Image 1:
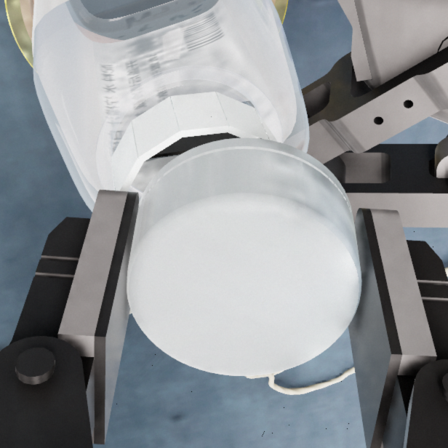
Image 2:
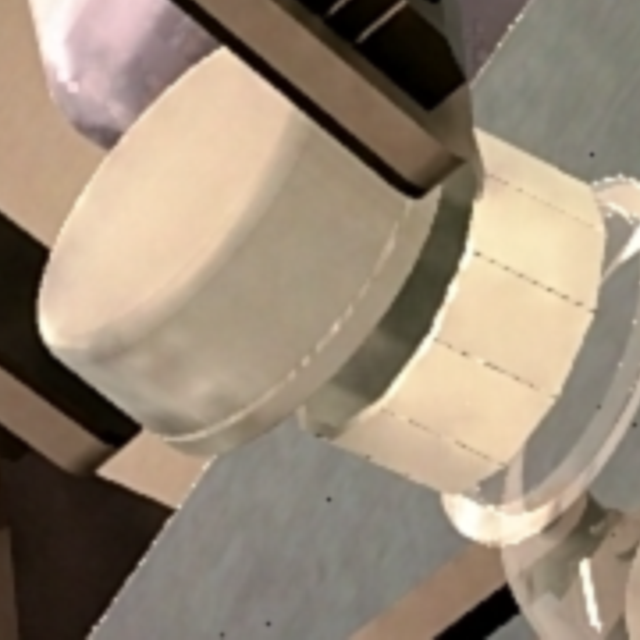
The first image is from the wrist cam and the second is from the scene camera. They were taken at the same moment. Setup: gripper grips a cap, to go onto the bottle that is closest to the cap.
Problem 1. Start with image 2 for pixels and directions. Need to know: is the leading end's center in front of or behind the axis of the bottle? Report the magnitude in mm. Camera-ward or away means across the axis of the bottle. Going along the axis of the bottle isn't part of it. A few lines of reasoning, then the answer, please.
Image 2: leading end at (300, 287), bottle at (384, 277)
Image 1: leading end at (244, 228), bottle at (207, 206)
Let g be the gap along the axis, d the offset away from image 2's camera, and s the offset downward in image 2
s ≈ 4.6 mm
In image 2 it looks 7.1 mm out along the axis: 0.92 g + 0.39 d = 7.1
In image 1 it looks 5.9 mm out along the axis: 0.57 g + 0.8 d - 0.2 s = 5.9
Solving: g = 5.9 mm, d = 4.3 mm
=> 4.3 mm behind

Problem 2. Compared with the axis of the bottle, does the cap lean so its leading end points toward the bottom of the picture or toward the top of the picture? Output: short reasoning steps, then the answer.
Leading end at (300, 287)
10 mm back along its center line: (228, 230)
If it were straight, that would be at (216, 247)
The difference has a component of 20.6 px toward the top of the picture
At about 10.15 px/mm, that's 20.6 / 10.15 = 2.0 mm
Its rear end leans asin(2.0 / 10) = 12° that way, so its leading end points toward the bottom of the picture
=> down

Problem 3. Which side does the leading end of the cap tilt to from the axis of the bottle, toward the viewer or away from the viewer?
away

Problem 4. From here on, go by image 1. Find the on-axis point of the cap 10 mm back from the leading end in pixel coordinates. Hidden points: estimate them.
(244, 264)

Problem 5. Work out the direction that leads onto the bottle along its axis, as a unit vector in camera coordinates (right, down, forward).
[-0.22, -0.42, 0.88]

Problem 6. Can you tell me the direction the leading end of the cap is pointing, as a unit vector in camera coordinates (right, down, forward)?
[-0.03, -0.48, 0.88]

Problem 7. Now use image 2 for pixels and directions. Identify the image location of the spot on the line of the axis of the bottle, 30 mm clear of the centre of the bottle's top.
(127, 152)

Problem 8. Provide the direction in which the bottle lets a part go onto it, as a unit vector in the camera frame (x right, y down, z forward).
[0.82, 0.44, 0.37]

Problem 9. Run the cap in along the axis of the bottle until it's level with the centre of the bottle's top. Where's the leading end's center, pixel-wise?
(349, 311)

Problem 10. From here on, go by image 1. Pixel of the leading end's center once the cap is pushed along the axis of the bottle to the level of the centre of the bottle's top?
(238, 210)
